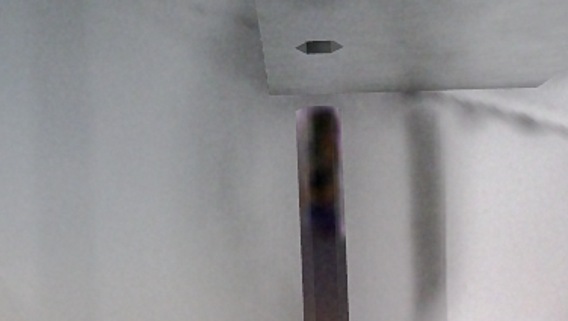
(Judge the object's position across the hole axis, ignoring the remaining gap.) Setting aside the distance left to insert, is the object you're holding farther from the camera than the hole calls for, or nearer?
Nearer
